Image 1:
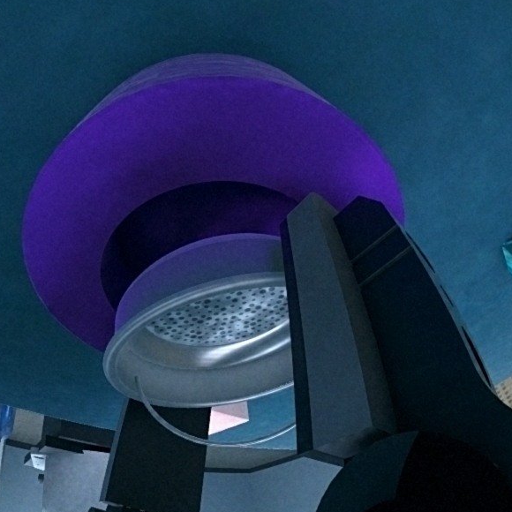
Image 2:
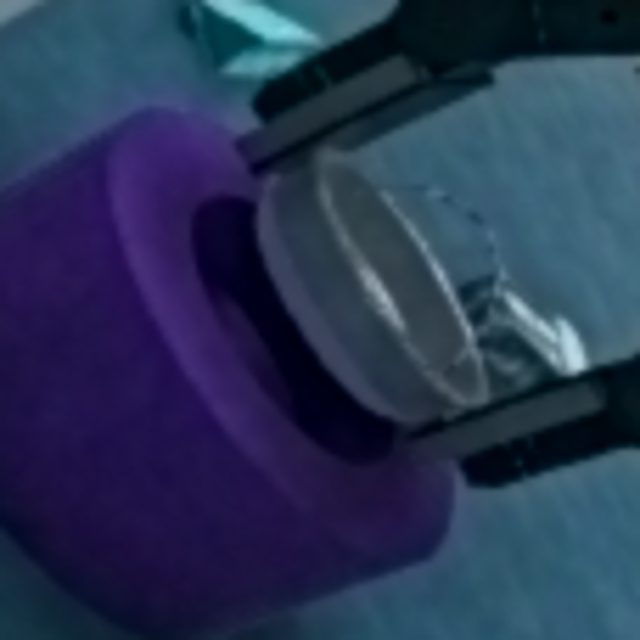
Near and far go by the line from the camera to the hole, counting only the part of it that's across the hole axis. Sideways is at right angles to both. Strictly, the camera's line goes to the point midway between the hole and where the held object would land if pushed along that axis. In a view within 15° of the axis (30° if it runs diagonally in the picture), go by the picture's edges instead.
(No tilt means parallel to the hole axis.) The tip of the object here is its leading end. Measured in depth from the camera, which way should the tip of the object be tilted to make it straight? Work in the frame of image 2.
Away from the camera
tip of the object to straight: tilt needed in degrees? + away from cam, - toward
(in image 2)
+7°
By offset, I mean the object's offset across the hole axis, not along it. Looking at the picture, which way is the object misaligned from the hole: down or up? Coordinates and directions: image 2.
Up
